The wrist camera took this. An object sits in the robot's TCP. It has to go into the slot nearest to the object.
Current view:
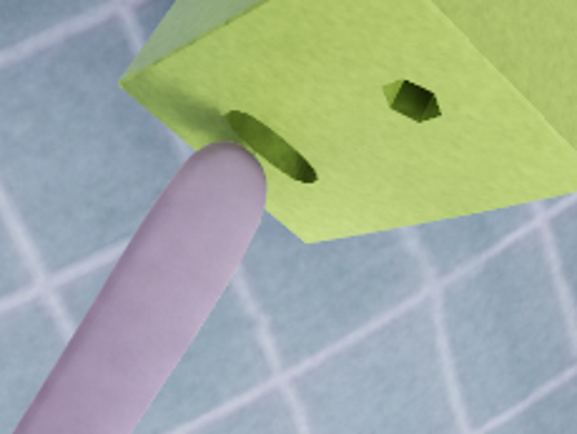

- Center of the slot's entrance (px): [272, 147]
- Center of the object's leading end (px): [247, 151]
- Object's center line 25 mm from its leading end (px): [165, 280]
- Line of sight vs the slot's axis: 62°
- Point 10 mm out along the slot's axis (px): [242, 197]
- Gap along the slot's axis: 2.6 mm
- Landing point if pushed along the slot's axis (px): [254, 138]
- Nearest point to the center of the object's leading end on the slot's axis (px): [264, 160]
